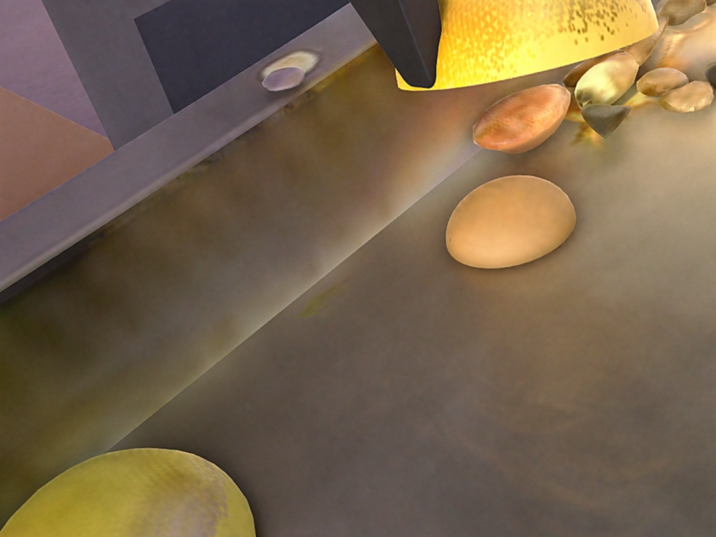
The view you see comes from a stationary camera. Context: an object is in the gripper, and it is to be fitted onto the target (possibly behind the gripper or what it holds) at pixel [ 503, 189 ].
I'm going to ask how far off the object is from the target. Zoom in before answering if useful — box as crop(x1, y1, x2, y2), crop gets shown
crop(306, 0, 716, 410)
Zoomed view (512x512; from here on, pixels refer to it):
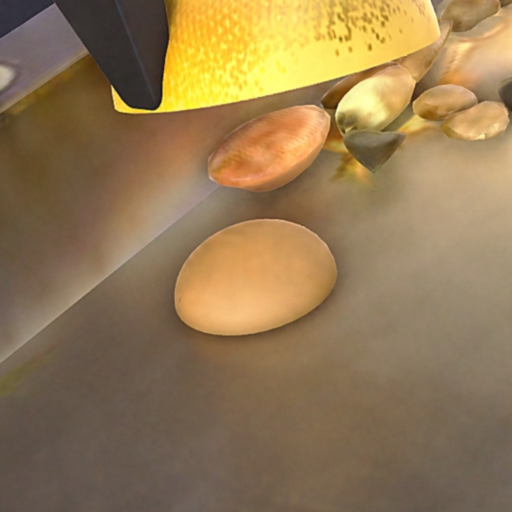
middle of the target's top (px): [246, 237]
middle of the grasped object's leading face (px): [265, 73]
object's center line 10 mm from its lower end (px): [254, 16]
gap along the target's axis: 32.1 mm
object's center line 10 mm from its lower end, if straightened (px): [258, 20]
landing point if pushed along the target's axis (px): [287, 223]

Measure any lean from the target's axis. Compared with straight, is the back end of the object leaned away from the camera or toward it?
Away from the camera

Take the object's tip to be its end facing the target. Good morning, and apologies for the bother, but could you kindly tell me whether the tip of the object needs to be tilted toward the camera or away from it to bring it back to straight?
Away

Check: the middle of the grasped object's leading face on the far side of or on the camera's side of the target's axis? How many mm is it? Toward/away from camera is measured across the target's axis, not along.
far side, 2.2 mm

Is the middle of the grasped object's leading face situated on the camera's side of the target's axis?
no
